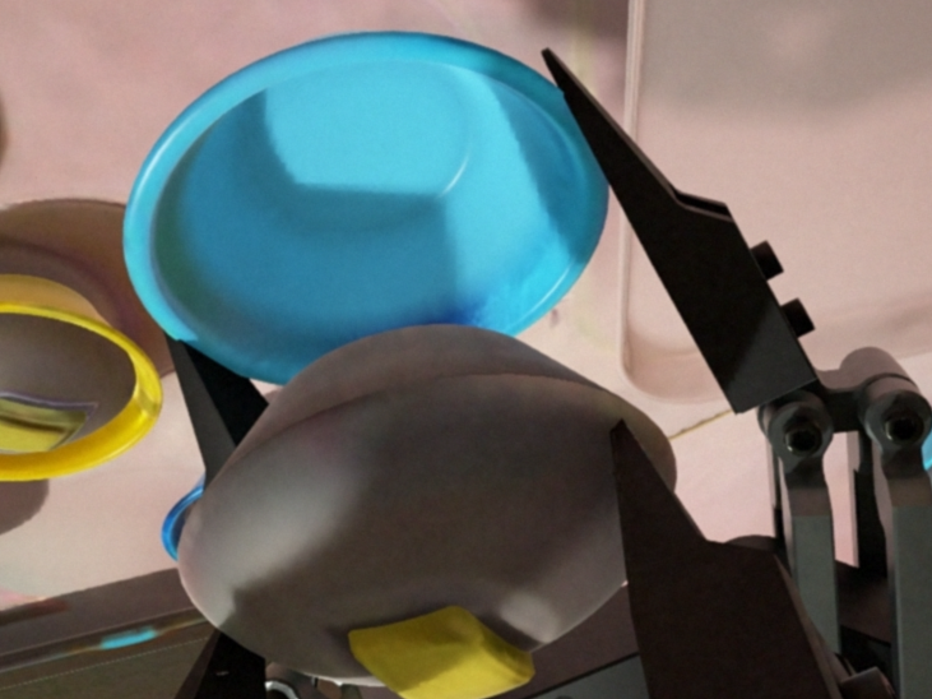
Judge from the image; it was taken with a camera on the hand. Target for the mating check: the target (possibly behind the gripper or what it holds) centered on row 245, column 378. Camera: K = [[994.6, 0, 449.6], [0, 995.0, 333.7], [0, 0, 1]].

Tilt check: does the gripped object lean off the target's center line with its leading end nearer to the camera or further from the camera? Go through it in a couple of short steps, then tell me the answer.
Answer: If it were straight, the gripped object would be seen about 57° from end-on
It's seen about 54° from end-on
Its rear end leans 57 - 54 = 3° nearer to the camera, so its leading end points further from the camera
Answer: further
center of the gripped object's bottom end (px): (412, 420)
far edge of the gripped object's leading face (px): (429, 499)
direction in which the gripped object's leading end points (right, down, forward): [-0.20, -0.74, 0.64]
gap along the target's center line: 33.8 mm
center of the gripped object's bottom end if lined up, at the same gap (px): (416, 419)
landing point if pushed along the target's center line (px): (374, 246)
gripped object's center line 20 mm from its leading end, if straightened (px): (440, 550)
